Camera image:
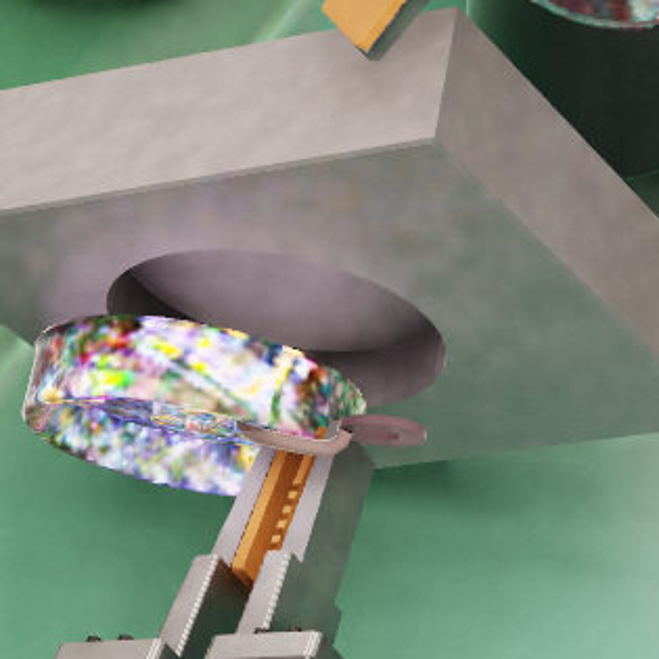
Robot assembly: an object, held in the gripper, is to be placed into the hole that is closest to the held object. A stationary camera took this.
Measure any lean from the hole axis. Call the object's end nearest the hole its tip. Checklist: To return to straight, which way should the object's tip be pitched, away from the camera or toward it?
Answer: The tip should be pitched 9° away from the camera.
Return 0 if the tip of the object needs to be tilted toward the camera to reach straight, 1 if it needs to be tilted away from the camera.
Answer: 1
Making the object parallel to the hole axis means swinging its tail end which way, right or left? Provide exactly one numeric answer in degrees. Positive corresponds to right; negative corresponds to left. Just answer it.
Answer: +1
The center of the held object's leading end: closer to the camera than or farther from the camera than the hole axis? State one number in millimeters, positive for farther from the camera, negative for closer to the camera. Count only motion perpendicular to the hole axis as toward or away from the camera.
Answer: +12.0
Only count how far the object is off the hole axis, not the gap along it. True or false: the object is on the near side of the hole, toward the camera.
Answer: False
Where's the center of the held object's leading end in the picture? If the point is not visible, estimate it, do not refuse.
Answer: [205, 367]
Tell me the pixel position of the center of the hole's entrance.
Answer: [278, 333]
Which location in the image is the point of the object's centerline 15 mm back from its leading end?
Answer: [191, 429]
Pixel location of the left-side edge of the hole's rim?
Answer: [105, 299]
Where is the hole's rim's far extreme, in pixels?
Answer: [262, 402]
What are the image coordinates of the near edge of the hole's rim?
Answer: [295, 257]
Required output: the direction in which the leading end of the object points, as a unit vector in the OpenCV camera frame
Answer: [0.12, -0.94, 0.32]
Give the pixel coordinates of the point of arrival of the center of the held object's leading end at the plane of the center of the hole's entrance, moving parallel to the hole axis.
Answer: [210, 343]
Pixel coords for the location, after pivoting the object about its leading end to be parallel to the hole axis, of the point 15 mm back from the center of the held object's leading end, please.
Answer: [193, 425]
